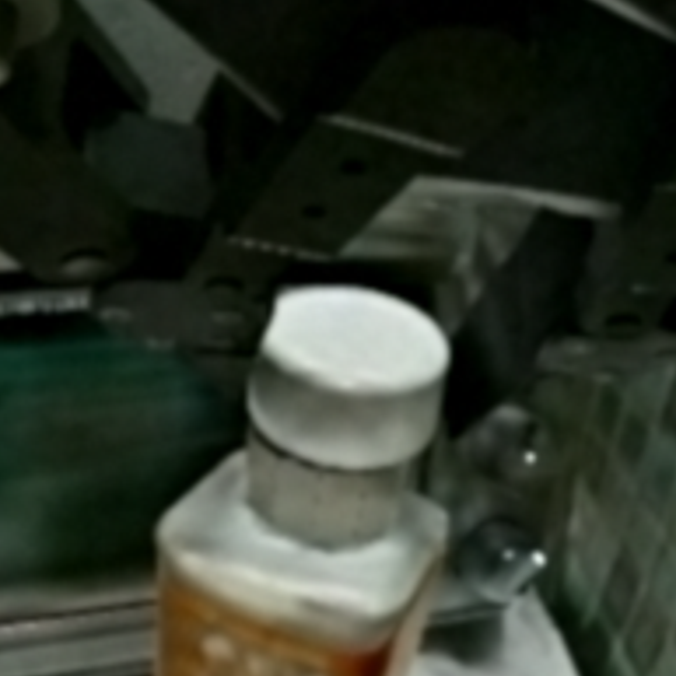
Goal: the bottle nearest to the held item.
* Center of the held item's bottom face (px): (342, 411)
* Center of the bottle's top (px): (331, 433)
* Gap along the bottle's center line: 5.1 mm
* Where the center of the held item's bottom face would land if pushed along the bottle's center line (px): (338, 431)

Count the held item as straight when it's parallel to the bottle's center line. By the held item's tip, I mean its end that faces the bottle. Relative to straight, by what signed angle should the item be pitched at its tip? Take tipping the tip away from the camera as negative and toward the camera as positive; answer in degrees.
+11.0°
